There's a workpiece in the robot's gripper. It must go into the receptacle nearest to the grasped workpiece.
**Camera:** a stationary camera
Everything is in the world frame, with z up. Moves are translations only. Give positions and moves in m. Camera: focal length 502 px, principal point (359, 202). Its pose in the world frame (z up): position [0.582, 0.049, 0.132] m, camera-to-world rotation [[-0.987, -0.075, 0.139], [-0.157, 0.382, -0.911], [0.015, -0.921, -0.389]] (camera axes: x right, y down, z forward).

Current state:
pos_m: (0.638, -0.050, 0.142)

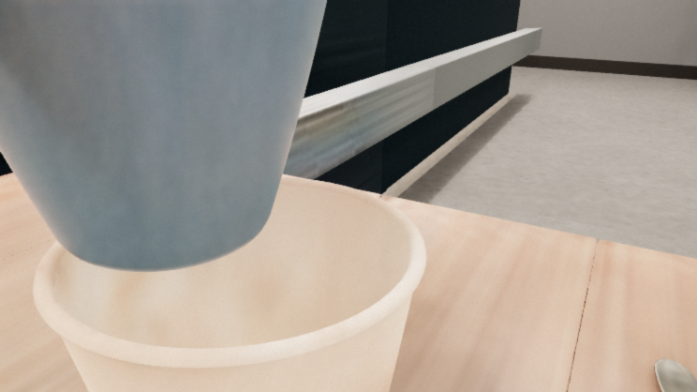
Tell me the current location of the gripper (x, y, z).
(0.638, -0.050, 0.142)
